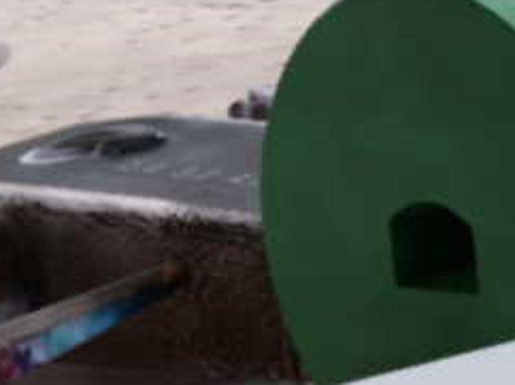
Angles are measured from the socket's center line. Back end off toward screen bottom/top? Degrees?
Toward screen bottom, 7°

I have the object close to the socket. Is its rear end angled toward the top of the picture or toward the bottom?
Bottom

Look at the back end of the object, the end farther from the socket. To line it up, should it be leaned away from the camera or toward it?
Toward it

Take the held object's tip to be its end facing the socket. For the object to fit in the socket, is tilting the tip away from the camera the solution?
Yes

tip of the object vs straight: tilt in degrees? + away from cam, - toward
-2°

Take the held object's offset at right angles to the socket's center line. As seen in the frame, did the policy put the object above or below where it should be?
Above

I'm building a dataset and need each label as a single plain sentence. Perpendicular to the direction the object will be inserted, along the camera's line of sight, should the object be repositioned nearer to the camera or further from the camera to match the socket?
It should be repositioned nearer to the camera.

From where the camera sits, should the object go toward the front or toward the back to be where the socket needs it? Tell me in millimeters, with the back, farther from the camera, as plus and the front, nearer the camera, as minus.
-6.9 mm
